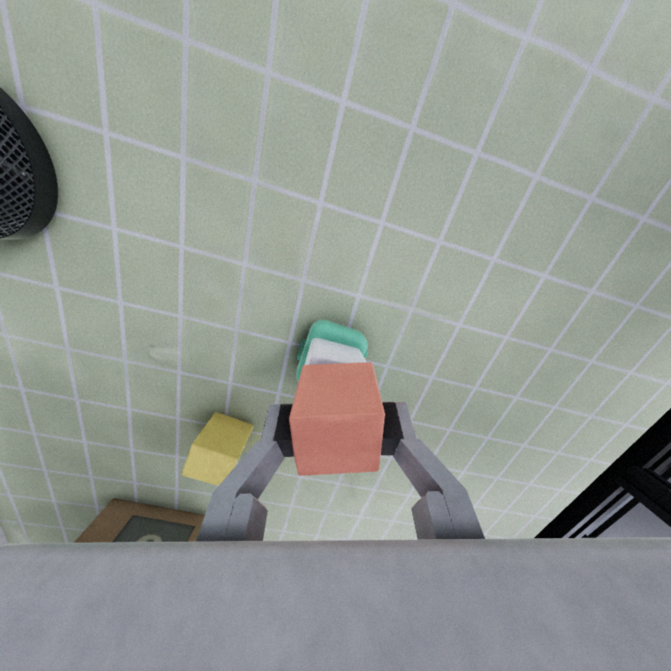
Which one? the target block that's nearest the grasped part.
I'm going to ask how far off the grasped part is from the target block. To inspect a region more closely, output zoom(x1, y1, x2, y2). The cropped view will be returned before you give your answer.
zoom(280, 340, 420, 480)
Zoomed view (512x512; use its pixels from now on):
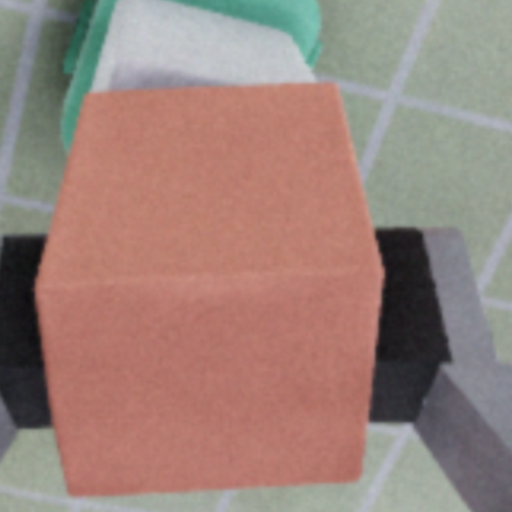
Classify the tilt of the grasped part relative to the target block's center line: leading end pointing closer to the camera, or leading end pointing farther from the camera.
closer
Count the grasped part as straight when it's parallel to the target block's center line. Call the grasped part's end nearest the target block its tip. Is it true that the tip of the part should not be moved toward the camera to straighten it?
Yes
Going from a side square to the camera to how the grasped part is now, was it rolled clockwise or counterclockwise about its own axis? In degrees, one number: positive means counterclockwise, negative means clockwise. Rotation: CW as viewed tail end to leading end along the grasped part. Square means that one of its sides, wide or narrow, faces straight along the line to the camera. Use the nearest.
-1
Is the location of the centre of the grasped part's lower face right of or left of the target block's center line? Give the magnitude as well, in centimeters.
right, 0.19 cm
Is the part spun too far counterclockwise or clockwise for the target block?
Counterclockwise
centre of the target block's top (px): [200, 177]
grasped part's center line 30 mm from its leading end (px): [219, 369]
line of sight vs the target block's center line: 36 degrees
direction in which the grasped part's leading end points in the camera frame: [-0.01, -0.46, 0.89]
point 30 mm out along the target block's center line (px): [205, 338]
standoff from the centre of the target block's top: 0.19 cm
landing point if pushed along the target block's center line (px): [213, 176]
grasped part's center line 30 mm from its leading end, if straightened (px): [223, 351]
